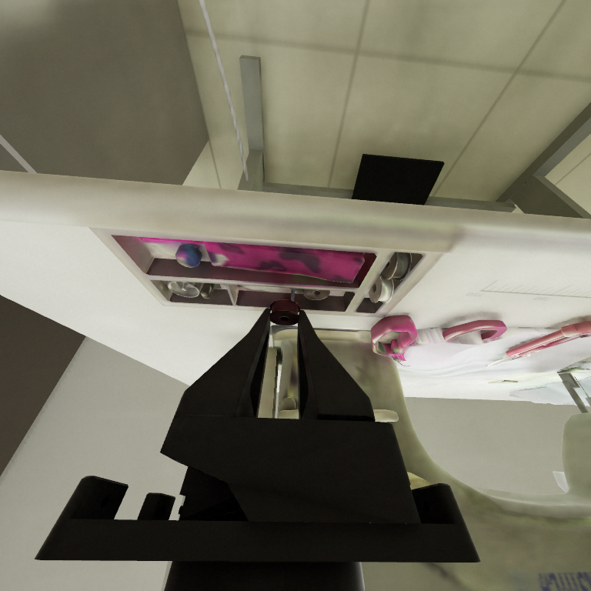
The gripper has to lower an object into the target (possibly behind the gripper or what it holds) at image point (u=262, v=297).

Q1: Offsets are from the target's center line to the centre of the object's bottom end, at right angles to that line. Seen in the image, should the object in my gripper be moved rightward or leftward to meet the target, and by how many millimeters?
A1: Leftward, 17 mm
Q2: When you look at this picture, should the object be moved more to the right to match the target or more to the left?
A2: left
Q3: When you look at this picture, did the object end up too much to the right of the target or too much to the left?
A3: right
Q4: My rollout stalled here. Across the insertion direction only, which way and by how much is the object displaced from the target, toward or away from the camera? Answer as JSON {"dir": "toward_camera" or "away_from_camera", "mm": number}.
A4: {"dir": "toward_camera", "mm": 11}
